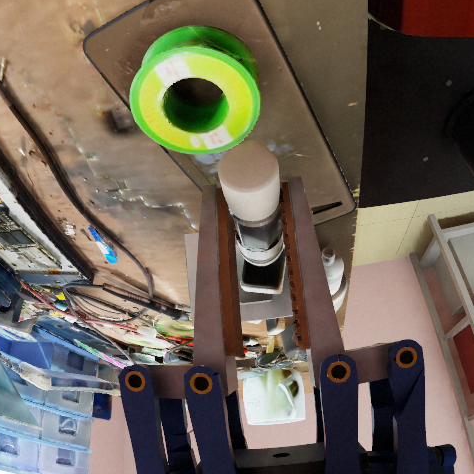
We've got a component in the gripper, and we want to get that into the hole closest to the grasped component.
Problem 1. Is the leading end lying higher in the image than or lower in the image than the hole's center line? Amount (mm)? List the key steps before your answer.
Leading end at (265, 268), hole at (247, 273)
Gap along the axis ≈ 6.9 mm
Pushed straight in, it lands at (266, 269)
Its miss has a component of 4.9 px toward the top of the picture
Scale that way ≈ 2.04 px/mm
Offset = 4.9 / 2.04 = 2.4 mm
So: Higher, 2.4 mm

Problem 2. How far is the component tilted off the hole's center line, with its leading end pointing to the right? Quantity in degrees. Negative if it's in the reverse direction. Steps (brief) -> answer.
Leading end at (265, 268)
50 mm back along its center line: (256, 216)
If it were straight, that would be at (257, 259)
The difference has a component of 2.2 px to the left
At about 3.01 px/mm, that's 2.2 / 3.01 = 0.7 mm
Its rear end leans asin(0.7 / 50) = 1° that way, so its leading end points to the right
So: 1

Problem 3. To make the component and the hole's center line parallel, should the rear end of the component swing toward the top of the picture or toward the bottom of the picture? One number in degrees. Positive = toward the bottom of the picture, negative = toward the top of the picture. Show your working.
Leading end at (265, 268)
50 mm back along its center line: (256, 216)
If it were straight, that would be at (257, 259)
The difference has a component of 43.6 px toward the top of the picture
At about 2.94 px/mm, that's 43.6 / 2.94 = 14.8 mm
Its rear end leans asin(14.8 / 50) = 17° that way, so its leading end points toward the bottom of the picture
So: 17

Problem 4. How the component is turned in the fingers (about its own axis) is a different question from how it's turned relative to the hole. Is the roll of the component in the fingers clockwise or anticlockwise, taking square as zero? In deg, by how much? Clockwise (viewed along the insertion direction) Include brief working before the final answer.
Across its leading end, its midline runs from (246, 266) to (285, 270)
Square in the fingers, that would run from (246, 269) to (285, 266)
So it's rolled about 13° clockwise
So: Clockwise, 13°

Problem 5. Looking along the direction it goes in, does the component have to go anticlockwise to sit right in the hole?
Yes

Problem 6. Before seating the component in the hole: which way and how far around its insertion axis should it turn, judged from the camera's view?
counterclockwise 14°

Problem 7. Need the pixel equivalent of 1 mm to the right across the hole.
2.1

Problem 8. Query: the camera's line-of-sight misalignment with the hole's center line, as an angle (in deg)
7°
